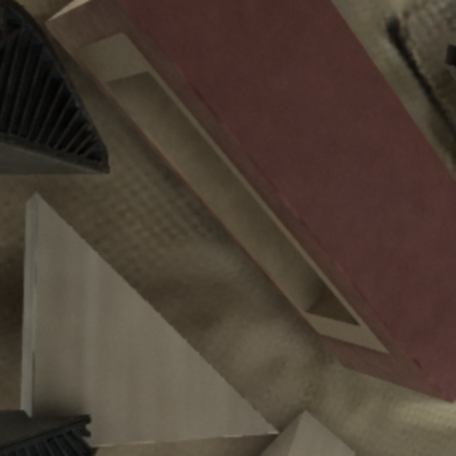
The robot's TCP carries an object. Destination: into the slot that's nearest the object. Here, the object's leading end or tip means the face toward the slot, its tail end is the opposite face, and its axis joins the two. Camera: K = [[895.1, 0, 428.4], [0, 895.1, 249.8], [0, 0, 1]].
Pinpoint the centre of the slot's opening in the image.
(237, 208)
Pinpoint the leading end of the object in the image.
(153, 318)
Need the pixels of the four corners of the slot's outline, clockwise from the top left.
(105, 82), (148, 71), (361, 327), (304, 312)
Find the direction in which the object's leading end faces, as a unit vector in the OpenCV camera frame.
[0.62, -0.69, 0.38]
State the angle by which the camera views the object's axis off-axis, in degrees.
82.7°
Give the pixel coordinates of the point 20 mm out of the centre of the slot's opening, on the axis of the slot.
(174, 270)
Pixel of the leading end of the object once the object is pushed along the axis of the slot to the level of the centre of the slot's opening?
(247, 224)
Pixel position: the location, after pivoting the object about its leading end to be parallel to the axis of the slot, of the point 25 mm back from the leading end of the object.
(66, 406)
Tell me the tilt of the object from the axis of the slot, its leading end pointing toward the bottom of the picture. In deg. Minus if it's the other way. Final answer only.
+1.0
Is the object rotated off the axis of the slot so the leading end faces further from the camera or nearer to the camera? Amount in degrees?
Nearer, 1.1°
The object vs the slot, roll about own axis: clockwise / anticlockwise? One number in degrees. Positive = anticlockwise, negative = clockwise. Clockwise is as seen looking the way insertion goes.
+10.4
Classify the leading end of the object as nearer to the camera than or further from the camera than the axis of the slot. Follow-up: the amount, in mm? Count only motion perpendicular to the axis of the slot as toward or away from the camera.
Further, 3.7 mm
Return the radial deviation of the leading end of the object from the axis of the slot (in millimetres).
5.5 mm
